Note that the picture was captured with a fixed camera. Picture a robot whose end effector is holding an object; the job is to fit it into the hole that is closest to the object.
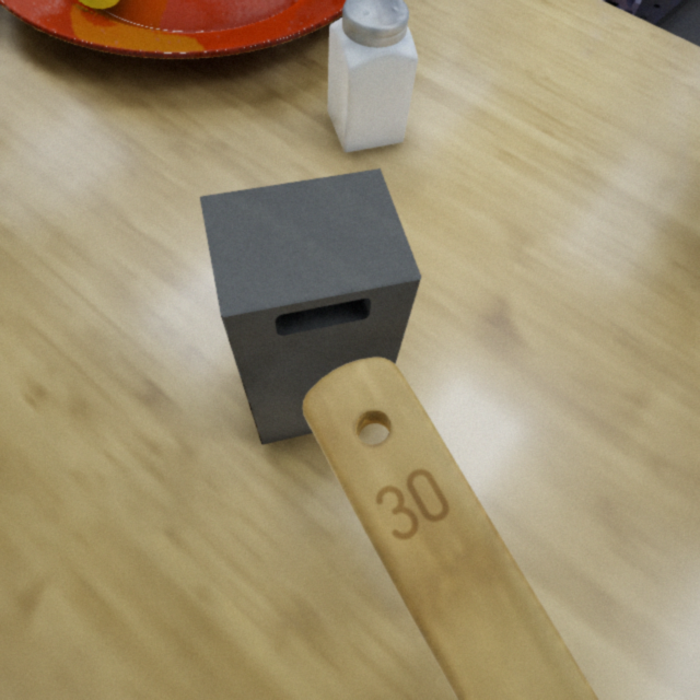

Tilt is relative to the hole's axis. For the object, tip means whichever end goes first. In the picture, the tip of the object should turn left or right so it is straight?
right

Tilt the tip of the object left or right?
Right

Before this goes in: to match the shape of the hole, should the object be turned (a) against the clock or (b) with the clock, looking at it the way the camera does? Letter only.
b

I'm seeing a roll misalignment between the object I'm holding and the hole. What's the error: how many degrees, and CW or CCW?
8° CCW

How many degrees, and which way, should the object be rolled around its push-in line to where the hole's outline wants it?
8° clockwise.

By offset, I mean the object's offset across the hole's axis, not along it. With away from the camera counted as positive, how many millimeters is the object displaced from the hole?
-4.0 mm

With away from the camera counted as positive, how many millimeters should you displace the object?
4.0 mm
